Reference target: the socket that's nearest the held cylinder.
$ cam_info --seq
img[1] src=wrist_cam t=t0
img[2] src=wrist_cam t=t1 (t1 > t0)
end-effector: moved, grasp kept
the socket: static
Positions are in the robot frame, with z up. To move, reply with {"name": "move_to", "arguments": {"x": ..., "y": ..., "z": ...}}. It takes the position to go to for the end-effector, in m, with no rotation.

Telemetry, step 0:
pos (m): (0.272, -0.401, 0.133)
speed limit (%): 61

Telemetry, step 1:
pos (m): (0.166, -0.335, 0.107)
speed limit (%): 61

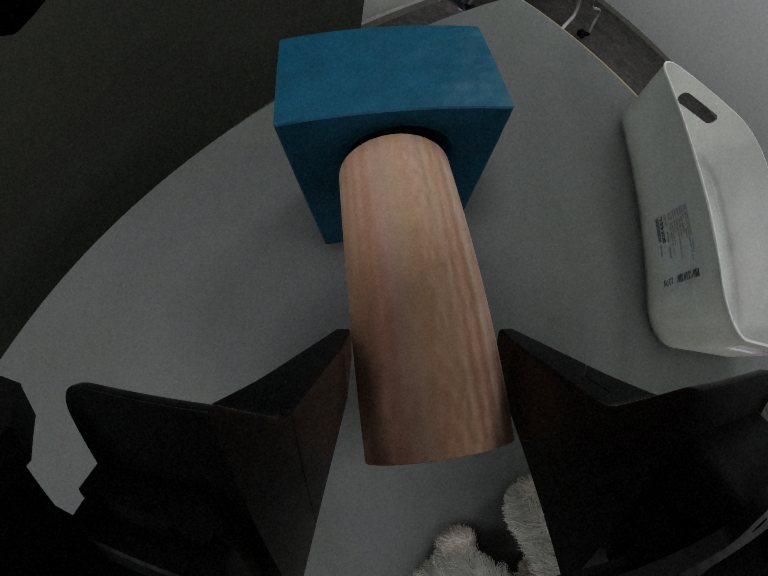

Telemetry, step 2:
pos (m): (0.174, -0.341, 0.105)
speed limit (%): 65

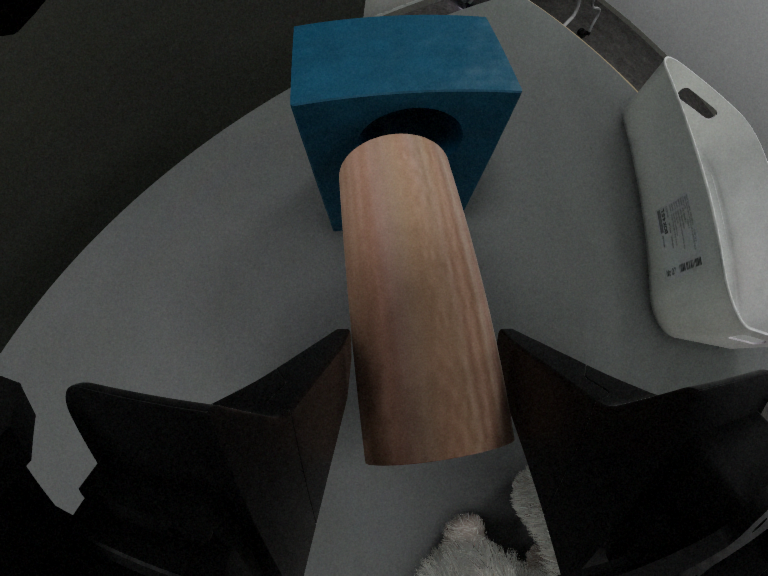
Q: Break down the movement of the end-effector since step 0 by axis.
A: (-0.098, 0.060, -0.028)
